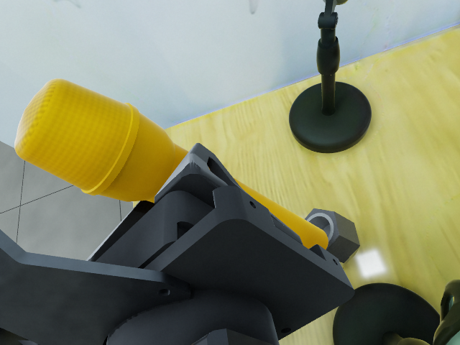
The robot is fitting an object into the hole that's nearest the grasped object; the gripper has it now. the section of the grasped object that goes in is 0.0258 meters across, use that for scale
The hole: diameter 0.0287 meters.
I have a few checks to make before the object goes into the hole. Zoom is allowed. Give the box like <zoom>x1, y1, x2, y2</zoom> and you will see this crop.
<zoom>260, 180, 370, 290</zoom>
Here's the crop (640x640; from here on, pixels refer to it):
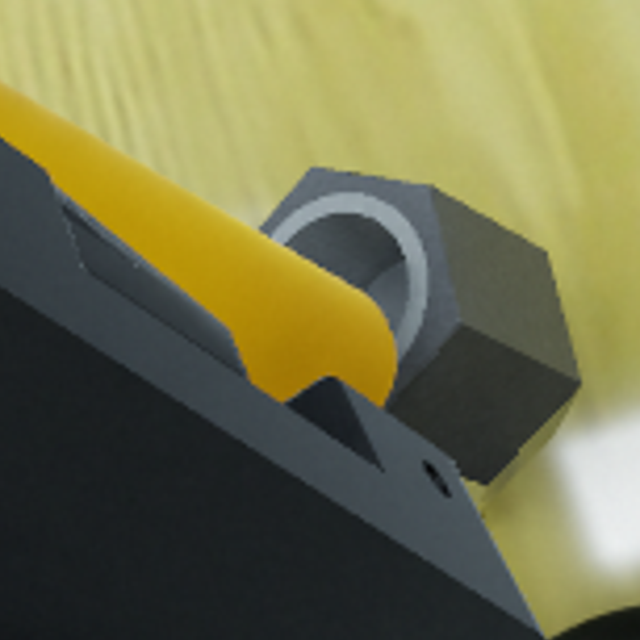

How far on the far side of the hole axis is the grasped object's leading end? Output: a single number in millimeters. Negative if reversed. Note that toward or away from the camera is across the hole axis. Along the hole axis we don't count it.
-17

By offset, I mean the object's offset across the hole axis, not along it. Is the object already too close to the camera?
Yes

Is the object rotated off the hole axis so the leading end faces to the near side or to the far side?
far side

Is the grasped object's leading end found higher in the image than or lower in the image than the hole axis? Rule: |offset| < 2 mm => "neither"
lower

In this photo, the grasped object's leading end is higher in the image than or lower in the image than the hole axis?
lower
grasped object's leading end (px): x=329, y=363
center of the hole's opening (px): x=333, y=293
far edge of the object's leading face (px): x=269, y=334
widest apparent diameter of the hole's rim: 170 px
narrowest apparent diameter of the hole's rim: 141 px
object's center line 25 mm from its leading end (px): x=246, y=325
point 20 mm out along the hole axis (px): x=262, y=258
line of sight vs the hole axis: 38 degrees
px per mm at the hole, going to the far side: 4.9
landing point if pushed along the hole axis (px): x=385, y=388
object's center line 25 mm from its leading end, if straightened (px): x=230, y=319
